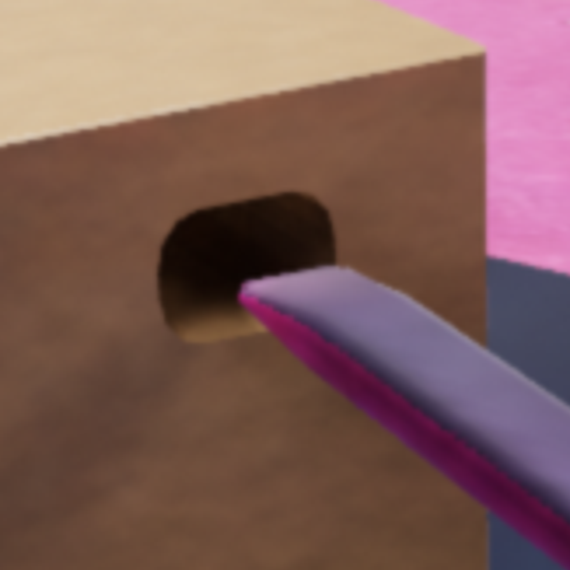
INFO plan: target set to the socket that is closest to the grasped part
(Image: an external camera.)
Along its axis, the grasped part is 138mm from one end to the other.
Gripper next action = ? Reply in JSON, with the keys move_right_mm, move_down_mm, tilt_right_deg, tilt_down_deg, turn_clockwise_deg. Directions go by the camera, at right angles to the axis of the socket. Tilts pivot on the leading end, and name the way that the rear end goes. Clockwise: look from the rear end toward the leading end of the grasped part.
{"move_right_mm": 1.2, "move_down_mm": 1.6, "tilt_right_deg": 0, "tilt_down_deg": -2, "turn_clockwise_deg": 0}
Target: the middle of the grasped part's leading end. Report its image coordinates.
(286, 280)
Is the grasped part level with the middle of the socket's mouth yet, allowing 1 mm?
No
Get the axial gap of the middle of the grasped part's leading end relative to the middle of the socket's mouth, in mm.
8.3 mm
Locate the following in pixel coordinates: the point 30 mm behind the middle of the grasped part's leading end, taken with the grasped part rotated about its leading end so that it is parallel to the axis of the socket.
(526, 437)
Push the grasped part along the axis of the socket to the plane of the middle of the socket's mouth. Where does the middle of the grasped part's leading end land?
(232, 244)
